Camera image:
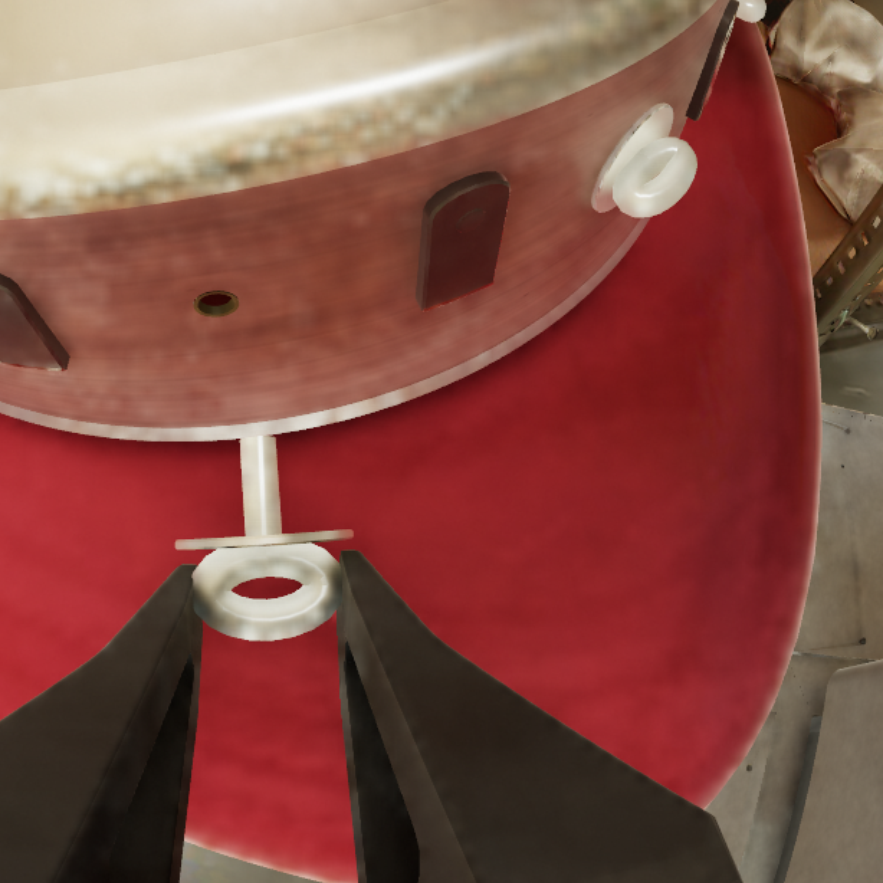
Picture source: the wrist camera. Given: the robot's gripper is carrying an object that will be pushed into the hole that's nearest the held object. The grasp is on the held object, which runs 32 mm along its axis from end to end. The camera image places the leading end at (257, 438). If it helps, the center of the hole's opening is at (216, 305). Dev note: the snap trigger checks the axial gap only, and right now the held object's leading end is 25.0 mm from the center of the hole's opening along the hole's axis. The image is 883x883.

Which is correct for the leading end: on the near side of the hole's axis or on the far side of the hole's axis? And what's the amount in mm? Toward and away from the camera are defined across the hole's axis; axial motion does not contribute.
0.6 mm to the far side
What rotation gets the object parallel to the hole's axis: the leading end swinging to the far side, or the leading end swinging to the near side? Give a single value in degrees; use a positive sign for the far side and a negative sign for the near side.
14
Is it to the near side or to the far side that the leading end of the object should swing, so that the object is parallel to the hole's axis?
far side
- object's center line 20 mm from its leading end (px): (265, 566)
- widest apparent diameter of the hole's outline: 36 px
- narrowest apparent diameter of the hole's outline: 19 px
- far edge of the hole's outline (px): (217, 314)
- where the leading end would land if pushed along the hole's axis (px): (246, 305)
